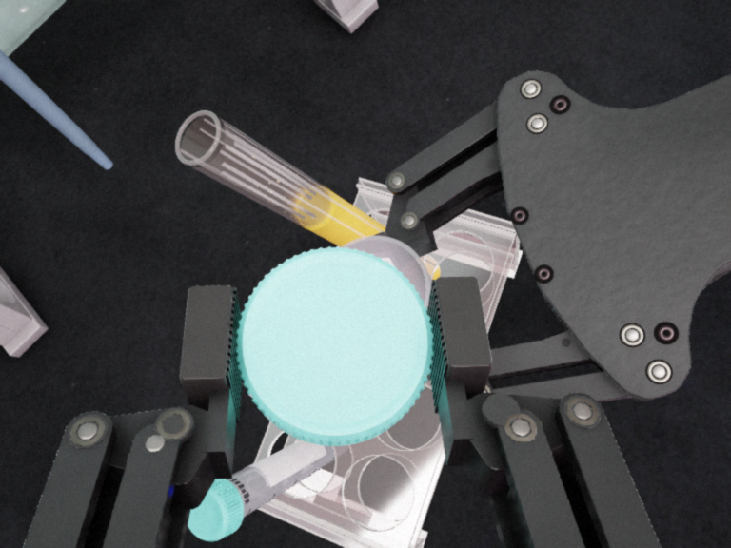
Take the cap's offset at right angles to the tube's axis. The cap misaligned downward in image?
Yes

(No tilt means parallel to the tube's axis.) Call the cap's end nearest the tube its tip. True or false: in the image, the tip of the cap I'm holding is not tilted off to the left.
False
